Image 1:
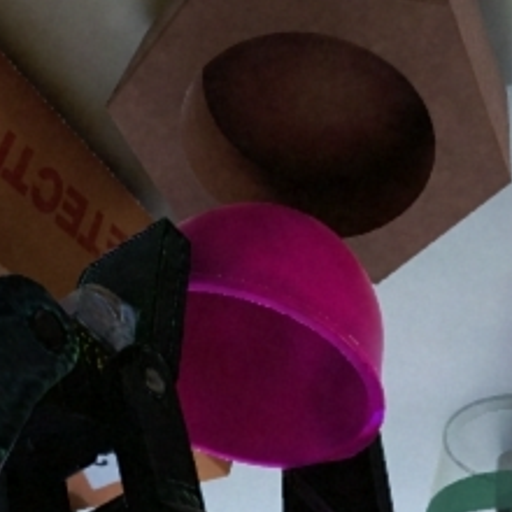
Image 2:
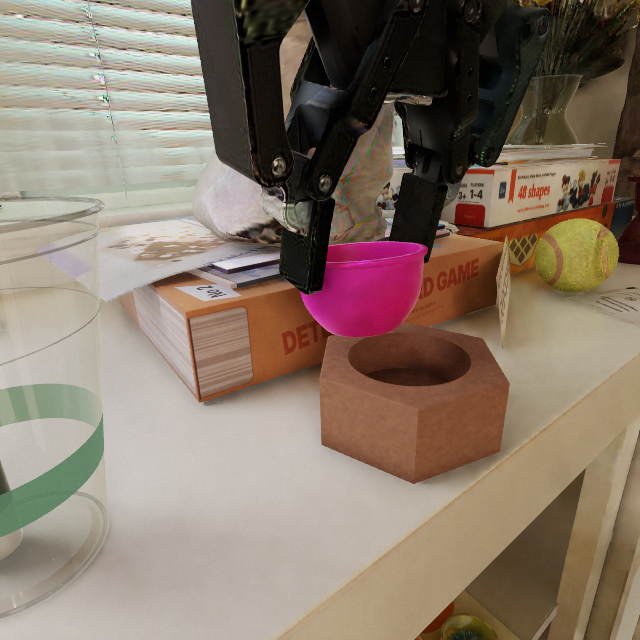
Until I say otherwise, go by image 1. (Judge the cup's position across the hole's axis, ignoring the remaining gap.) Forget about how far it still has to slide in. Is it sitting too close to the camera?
No
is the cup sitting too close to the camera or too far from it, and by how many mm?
too far from the camera, 21.2 mm
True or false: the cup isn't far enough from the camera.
False
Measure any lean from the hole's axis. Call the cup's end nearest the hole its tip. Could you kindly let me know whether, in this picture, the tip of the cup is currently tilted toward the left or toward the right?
The tip is tilted toward the right.
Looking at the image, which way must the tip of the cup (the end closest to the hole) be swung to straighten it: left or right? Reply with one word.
left
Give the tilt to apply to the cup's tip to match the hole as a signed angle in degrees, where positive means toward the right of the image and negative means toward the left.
-4°
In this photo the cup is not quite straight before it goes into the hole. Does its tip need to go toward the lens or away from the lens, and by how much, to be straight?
Away from the lens, 4°
